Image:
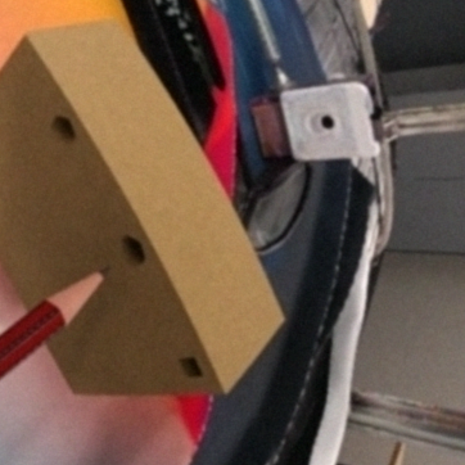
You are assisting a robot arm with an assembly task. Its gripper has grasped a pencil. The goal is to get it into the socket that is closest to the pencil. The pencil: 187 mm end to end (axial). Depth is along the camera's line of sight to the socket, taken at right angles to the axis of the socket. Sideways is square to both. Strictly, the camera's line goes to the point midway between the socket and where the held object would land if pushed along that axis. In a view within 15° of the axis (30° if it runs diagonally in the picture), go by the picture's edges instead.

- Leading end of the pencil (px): (110, 266)
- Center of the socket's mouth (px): (131, 251)
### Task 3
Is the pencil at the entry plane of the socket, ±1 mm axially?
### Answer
No
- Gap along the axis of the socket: 5.7 mm
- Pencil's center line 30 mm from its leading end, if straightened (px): (5, 335)
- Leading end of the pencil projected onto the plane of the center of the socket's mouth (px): (126, 255)
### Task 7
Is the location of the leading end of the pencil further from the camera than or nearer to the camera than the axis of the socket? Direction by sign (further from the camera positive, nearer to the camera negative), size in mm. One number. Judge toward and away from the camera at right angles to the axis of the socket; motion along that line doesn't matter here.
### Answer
2.2
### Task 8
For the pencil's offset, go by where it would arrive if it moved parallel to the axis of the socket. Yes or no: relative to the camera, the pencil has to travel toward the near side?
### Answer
Yes
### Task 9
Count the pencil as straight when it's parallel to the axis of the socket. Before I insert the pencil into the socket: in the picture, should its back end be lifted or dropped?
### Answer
Lifted
